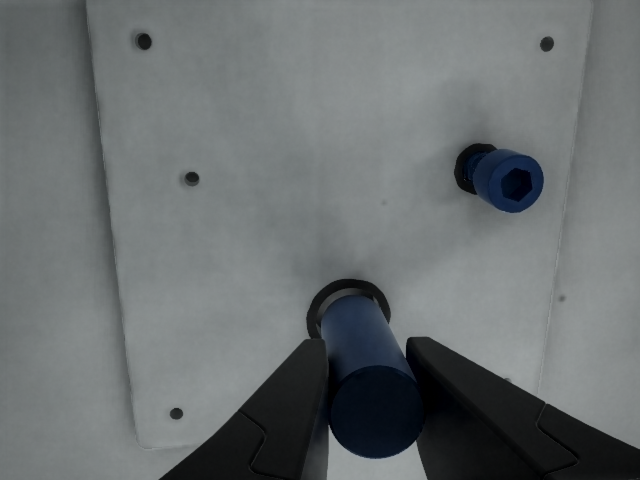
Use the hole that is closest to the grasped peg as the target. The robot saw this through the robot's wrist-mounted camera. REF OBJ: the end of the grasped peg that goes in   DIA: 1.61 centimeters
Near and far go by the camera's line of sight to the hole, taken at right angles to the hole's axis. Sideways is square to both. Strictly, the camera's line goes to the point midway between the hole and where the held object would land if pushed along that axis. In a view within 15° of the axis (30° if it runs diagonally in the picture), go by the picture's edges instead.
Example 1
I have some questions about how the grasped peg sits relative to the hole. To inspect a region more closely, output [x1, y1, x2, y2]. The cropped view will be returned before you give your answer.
[270, 140, 610, 480]
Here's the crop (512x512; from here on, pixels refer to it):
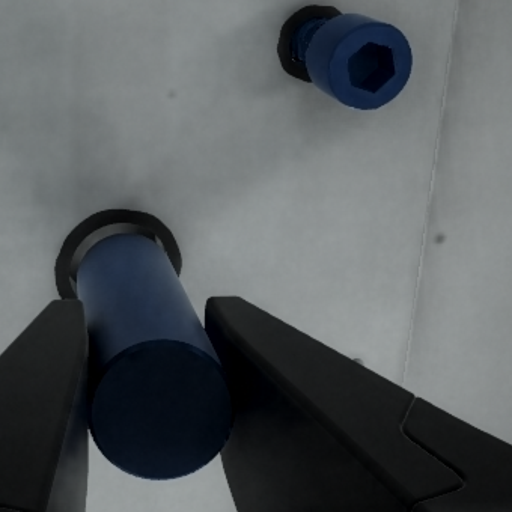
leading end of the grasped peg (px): (125, 279)
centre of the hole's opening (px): (119, 269)
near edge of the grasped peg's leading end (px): (105, 236)
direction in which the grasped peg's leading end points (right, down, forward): [-0.02, -0.13, 0.99]
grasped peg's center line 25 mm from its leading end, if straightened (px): (164, 361)
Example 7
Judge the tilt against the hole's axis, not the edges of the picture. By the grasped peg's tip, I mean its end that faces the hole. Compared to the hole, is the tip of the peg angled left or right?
Right.
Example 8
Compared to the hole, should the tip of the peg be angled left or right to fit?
Left.
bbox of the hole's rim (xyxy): [69, 223, 168, 314]
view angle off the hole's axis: 28.8 degrees
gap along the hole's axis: 4 mm
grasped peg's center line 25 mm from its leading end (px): (139, 331)
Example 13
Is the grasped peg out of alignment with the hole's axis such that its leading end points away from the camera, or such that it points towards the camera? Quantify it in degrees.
13.0 degrees away
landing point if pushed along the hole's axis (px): (120, 268)
